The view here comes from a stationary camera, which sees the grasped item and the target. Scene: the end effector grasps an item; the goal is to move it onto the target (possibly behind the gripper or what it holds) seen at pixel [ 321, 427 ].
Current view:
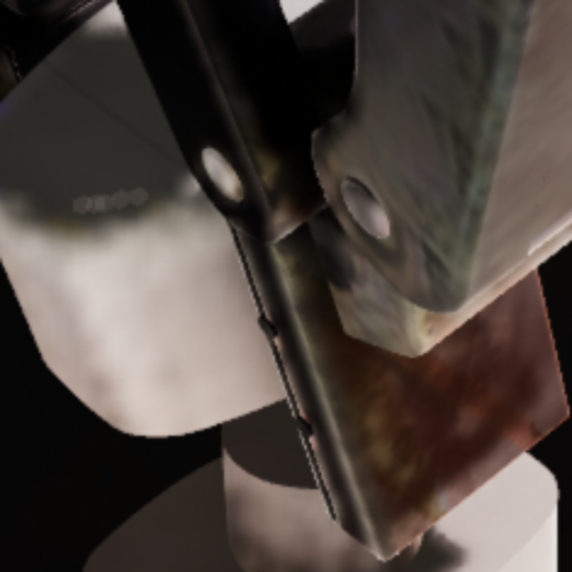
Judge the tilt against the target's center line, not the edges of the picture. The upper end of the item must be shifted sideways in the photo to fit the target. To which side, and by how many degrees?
Right, 11.3°

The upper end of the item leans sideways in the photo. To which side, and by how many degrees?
Left, 11.3°

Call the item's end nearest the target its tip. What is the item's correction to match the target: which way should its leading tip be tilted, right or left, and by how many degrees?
Left, 11.3 degrees

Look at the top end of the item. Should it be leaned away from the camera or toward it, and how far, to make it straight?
Away from the camera, 10.4 degrees

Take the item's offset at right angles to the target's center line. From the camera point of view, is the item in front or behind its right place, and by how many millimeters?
In front, 0.8 mm

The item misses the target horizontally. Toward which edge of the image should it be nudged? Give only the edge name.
right

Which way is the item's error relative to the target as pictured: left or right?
Left
